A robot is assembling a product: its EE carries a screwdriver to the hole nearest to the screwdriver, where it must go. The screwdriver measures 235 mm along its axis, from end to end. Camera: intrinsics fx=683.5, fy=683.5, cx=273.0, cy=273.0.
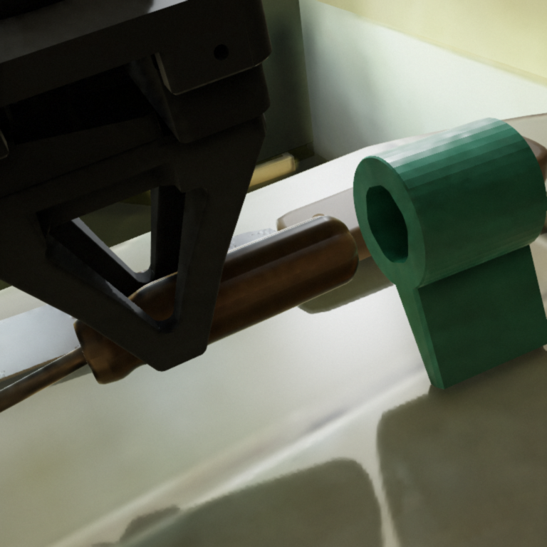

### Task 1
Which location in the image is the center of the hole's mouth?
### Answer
(386, 224)

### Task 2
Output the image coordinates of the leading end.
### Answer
(351, 239)

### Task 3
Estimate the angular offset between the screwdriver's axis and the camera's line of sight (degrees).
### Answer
72.0

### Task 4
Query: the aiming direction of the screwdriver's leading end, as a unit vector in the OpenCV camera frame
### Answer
[0.89, -0.41, 0.19]

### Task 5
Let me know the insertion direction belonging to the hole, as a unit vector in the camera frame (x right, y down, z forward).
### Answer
[0.91, -0.33, 0.24]

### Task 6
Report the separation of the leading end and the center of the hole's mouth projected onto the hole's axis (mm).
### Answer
10

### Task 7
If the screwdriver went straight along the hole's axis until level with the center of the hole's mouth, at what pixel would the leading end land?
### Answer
(381, 228)

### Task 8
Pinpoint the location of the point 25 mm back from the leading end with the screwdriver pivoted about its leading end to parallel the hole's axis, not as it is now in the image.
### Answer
(275, 267)

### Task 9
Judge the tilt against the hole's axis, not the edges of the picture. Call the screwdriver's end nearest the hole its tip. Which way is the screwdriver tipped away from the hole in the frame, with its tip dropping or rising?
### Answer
rising

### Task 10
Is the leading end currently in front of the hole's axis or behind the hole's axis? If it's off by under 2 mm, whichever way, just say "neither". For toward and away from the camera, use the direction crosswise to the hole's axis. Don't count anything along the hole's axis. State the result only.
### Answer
behind

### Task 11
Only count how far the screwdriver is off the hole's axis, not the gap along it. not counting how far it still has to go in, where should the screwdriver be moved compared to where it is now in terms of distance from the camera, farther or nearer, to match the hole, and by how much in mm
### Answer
nearer, 4 mm

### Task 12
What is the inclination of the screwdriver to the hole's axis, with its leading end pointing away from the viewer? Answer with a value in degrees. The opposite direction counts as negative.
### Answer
-3.1

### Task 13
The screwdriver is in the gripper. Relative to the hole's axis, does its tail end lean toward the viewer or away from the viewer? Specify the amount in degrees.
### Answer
3.1 degrees away
